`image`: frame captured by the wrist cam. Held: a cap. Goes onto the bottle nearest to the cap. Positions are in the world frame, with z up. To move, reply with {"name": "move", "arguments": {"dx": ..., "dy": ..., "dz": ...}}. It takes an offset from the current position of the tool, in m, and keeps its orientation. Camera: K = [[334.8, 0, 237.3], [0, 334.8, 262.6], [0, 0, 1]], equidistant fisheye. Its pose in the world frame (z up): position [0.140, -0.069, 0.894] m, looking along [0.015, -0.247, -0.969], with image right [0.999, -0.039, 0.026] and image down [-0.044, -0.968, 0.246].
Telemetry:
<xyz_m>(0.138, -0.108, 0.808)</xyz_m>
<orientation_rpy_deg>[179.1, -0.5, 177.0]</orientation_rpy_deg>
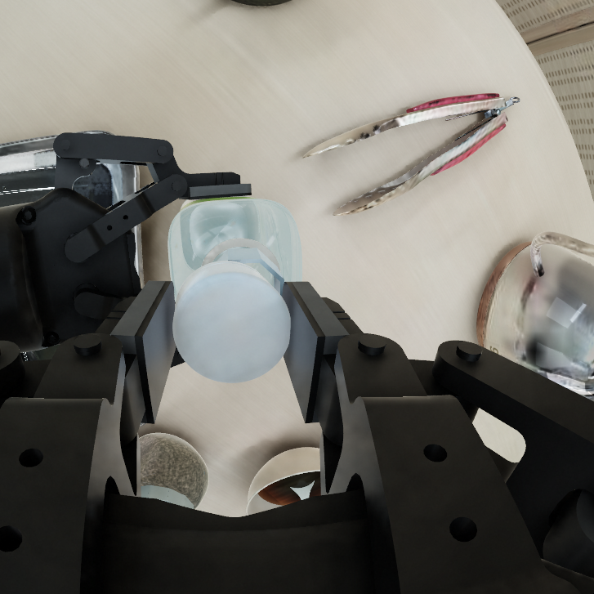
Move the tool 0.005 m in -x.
{"name": "move", "arguments": {"dx": -0.005, "dy": 0.000, "dz": 0.000}}

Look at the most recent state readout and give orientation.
[179.1, -0.5, 177.0]

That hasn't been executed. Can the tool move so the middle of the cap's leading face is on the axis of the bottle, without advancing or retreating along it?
{"name": "move", "arguments": {"dx": 0.007, "dy": 0.002, "dz": 0.000}}
